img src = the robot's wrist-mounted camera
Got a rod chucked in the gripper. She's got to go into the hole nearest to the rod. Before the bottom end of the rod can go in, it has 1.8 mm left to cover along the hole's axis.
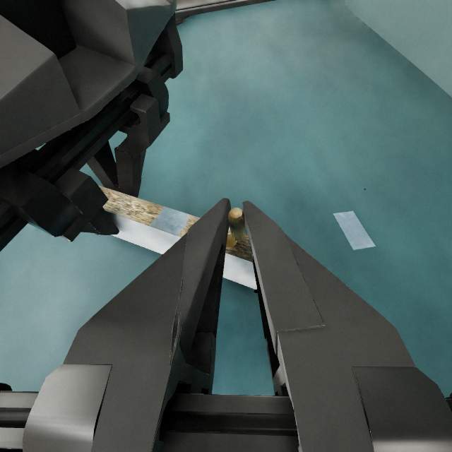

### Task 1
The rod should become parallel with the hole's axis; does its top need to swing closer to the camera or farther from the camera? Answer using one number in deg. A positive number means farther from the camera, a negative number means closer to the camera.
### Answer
0
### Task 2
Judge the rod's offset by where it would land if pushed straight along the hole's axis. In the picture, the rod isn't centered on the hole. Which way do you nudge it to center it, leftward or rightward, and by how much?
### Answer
Leftward, 5 mm
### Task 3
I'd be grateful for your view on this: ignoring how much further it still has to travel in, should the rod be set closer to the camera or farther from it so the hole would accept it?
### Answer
closer
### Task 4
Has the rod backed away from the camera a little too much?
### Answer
Yes
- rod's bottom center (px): (238, 236)
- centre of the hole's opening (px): (229, 240)
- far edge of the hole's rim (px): (229, 234)
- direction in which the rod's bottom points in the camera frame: [0.09, 0.50, 0.86]
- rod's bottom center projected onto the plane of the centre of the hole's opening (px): (238, 237)
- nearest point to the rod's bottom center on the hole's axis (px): (229, 239)
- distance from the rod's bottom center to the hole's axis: 5 mm
